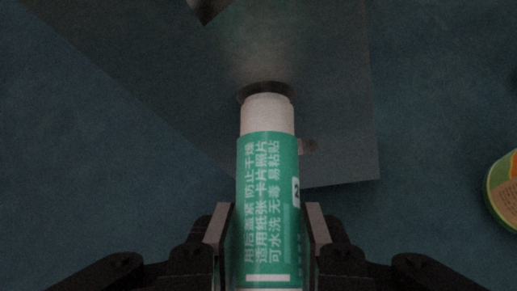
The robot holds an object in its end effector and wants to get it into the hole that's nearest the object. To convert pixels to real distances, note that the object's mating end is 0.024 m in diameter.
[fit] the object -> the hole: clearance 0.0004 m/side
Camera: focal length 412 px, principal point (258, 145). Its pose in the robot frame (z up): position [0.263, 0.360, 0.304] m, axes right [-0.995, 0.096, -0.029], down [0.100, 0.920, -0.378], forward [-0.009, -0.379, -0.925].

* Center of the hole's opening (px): (266, 96)
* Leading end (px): (267, 102)
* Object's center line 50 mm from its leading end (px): (268, 226)
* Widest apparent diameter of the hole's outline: 60 px
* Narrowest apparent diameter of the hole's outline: 29 px
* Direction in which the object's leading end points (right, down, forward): [0.00, -0.95, 0.32]
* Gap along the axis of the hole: 3.9 mm
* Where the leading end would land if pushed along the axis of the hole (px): (266, 93)
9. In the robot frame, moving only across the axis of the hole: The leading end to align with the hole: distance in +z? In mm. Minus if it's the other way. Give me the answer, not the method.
-2.4
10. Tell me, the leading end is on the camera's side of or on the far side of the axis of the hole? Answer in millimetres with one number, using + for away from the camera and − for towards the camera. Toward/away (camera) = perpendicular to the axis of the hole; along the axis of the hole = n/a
-2.4
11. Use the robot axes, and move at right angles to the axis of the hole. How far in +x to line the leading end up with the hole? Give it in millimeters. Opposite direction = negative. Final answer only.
0.1
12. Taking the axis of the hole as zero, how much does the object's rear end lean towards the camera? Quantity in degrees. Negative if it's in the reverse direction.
-4
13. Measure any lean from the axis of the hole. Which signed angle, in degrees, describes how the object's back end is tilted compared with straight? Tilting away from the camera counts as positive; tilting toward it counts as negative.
+4°
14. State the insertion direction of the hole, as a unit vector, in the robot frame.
[-0.04, -1.00, 0.00]
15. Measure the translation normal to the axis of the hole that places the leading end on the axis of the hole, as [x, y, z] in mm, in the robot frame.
[0.1, 0.0, -2.4]
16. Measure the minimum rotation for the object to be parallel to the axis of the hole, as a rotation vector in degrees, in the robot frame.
[4, 0, 3]
